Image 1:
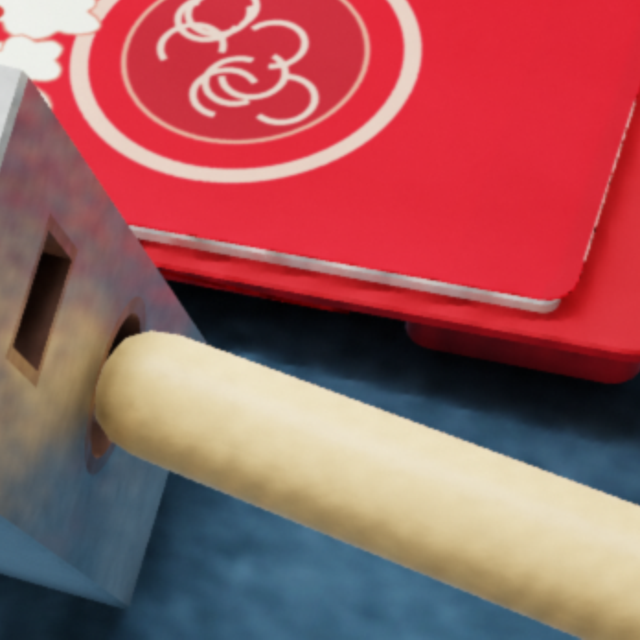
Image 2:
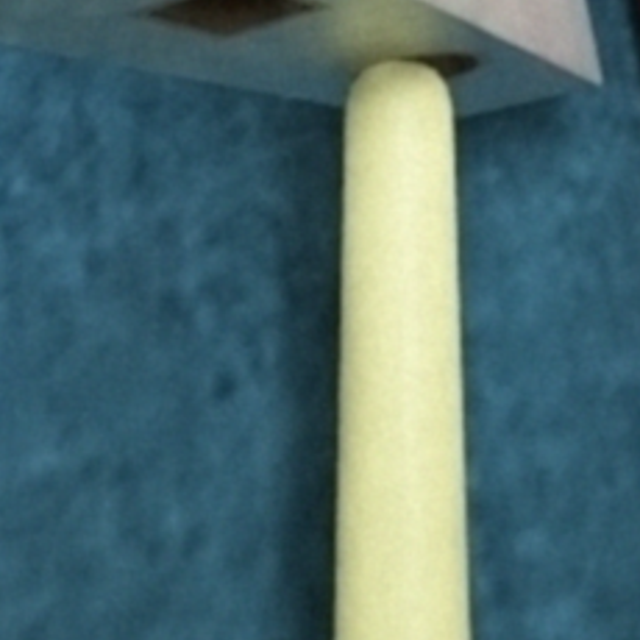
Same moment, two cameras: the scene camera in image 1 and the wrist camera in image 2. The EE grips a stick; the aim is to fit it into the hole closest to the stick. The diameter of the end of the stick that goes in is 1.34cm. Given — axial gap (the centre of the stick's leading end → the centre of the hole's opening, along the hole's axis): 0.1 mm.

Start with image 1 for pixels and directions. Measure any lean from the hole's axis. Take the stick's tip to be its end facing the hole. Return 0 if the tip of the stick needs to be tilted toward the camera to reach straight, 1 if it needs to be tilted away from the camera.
0
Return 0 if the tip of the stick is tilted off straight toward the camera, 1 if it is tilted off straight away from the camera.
1
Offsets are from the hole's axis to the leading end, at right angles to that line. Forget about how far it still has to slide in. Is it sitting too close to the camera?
Yes
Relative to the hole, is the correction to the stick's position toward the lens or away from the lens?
Away from the lens
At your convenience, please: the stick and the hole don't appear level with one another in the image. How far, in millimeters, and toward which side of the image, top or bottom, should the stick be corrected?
Toward the bottom, 0.7 mm
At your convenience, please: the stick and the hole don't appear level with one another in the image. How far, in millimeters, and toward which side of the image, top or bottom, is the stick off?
Toward the top, 0.7 mm
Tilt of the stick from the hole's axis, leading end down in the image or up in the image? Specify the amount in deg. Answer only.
6 degrees up
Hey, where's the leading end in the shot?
[105, 375]
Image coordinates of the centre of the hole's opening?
[116, 385]
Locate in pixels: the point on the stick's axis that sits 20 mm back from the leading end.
[282, 444]
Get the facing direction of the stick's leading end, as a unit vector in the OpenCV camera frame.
[-0.90, -0.33, 0.29]
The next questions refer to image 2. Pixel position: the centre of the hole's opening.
[423, 70]
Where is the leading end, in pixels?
[398, 64]
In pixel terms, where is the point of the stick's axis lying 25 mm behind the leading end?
[400, 268]
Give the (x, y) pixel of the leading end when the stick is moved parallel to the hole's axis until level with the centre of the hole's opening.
[398, 63]
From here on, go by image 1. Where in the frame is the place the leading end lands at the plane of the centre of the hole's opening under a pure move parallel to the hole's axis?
[104, 375]
